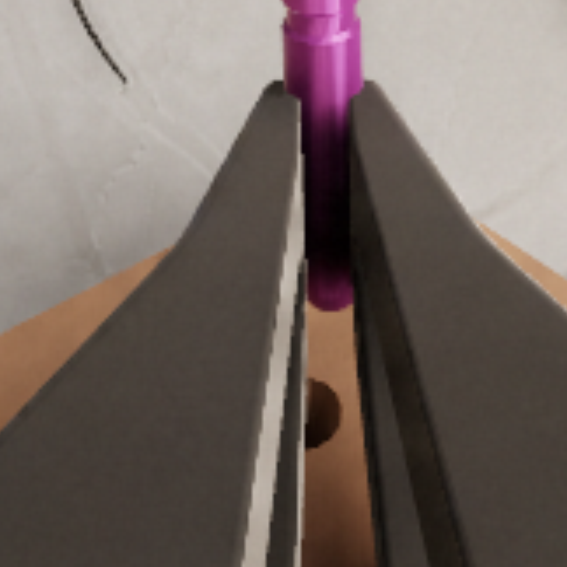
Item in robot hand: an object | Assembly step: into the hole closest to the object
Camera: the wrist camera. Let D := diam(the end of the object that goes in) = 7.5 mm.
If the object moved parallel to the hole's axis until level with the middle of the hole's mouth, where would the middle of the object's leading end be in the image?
(337, 391)

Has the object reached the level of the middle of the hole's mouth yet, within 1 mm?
No

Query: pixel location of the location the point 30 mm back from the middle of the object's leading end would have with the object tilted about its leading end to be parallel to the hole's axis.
(314, 33)

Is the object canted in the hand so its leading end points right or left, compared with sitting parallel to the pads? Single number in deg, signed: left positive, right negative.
-1

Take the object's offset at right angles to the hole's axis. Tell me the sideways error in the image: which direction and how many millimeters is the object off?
Right, 4.5 mm

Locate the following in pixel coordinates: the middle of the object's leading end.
(331, 293)

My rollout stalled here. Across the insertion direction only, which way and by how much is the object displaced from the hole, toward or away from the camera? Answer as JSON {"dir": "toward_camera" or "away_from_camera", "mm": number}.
{"dir": "away_from_camera", "mm": 2.4}

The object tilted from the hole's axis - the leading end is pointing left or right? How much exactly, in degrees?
Left, 1°

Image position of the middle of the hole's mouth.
(295, 412)

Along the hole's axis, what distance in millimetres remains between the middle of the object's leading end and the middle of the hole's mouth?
12.6 mm

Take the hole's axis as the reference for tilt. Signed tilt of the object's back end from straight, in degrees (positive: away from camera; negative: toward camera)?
-2°

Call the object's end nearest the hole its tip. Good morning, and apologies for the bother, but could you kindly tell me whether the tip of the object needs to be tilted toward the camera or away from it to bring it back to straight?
Toward

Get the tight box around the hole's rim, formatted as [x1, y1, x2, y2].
[248, 376, 343, 452]

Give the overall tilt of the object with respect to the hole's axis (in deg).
2°
